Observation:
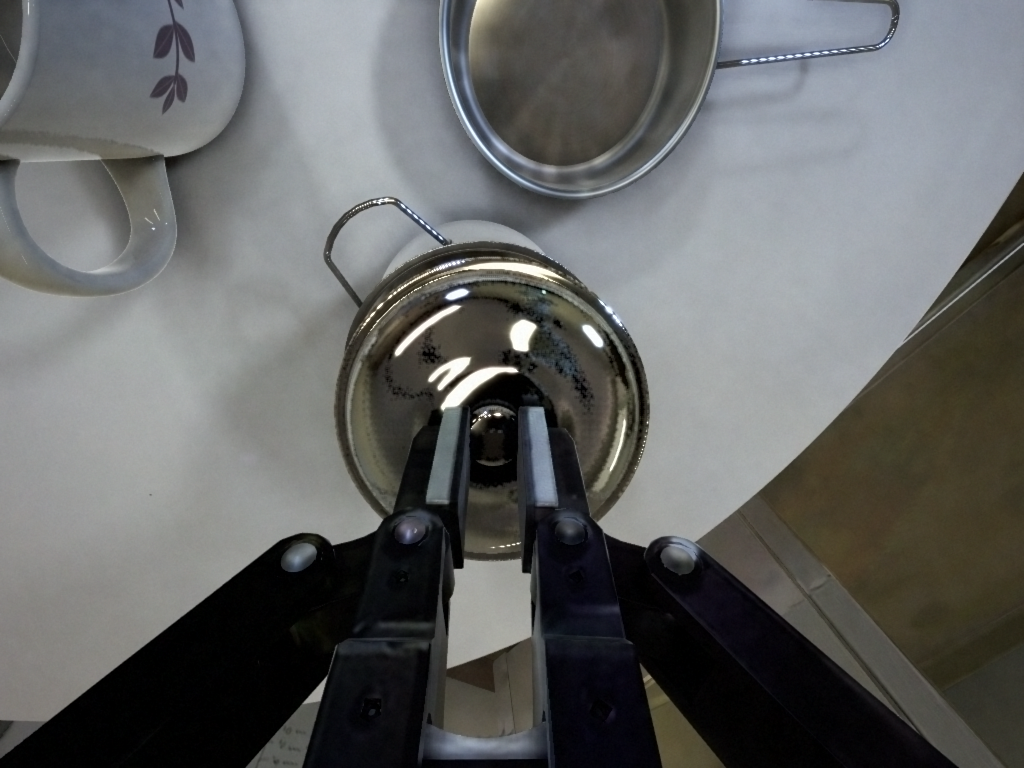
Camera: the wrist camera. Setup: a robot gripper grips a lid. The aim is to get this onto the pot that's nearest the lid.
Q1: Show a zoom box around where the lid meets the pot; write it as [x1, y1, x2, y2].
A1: [190, 60, 680, 550]
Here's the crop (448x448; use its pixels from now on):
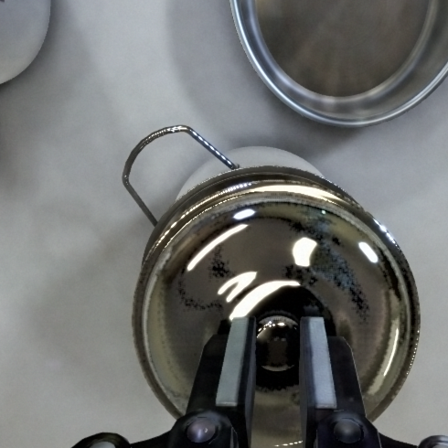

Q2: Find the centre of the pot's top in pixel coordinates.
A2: [268, 291]

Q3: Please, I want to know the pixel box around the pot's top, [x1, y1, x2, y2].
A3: [140, 165, 386, 387]

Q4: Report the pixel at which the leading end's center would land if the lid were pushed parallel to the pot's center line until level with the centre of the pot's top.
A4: [271, 292]

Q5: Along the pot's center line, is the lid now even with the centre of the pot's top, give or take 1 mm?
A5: no

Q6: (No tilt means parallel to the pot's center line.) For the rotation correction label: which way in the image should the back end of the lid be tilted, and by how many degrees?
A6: Right, 3°

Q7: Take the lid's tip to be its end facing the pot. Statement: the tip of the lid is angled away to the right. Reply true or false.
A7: true

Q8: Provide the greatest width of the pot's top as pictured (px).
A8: 248 px

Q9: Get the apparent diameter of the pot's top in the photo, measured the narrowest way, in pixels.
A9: 220 px

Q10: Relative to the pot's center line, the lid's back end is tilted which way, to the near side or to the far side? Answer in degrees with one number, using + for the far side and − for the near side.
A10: -17

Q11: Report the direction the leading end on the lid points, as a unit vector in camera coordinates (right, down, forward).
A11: [-0.03, -0.21, 0.98]

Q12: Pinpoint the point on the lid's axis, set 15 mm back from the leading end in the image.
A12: [277, 343]

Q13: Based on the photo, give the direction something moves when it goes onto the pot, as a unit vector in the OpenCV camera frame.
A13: [-0.13, -0.46, 0.88]

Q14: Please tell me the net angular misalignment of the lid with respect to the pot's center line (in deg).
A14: 17°
